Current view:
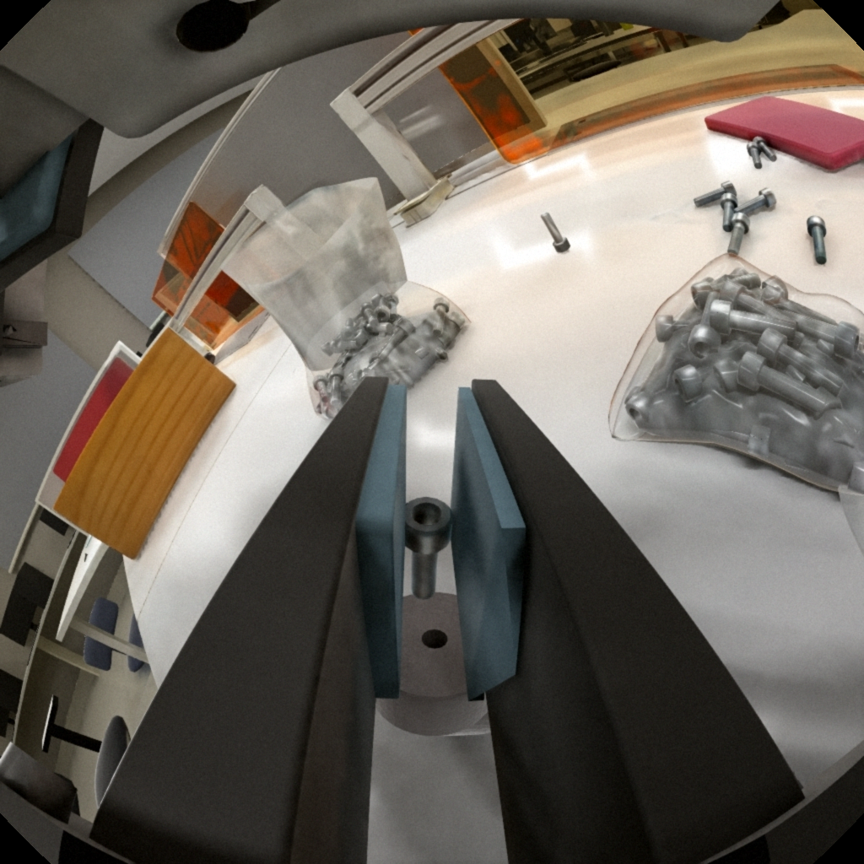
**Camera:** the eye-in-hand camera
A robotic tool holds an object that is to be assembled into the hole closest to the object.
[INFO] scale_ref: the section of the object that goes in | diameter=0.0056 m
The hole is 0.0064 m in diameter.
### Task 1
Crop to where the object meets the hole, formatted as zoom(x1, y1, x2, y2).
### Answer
zoom(240, 430, 520, 710)
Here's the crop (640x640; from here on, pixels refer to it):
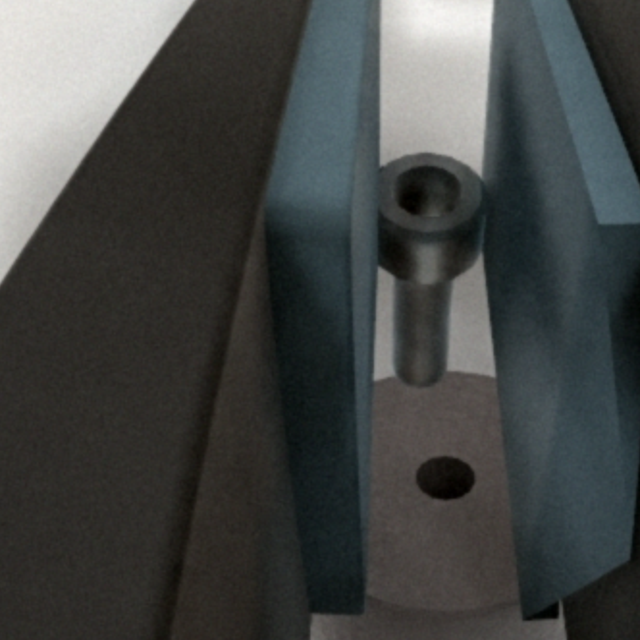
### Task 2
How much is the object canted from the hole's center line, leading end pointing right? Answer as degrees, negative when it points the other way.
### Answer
-1
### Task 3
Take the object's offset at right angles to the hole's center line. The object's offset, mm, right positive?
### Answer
-3.0 mm
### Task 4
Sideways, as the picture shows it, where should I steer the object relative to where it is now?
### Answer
Further right
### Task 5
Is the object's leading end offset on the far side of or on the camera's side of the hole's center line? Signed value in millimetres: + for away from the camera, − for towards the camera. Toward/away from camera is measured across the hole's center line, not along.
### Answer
2.6
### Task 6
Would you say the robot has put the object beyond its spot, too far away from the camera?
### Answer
Yes
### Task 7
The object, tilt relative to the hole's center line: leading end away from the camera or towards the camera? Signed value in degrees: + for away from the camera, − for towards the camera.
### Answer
15
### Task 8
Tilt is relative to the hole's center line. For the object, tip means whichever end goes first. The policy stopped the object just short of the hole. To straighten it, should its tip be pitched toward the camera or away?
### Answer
Its tip should be pitched toward the camera.
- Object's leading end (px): (419, 366)
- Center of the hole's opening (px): (445, 477)
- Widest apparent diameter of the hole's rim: 60 px
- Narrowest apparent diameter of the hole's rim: 44 px
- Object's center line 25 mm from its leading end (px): (427, 199)
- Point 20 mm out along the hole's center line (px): (451, 341)
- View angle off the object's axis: 32 degrees
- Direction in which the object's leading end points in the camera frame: [-0.04, 0.82, 0.58]
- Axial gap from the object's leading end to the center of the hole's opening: 14.2 mm
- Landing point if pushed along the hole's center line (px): (417, 459)
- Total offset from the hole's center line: 4.0 mm
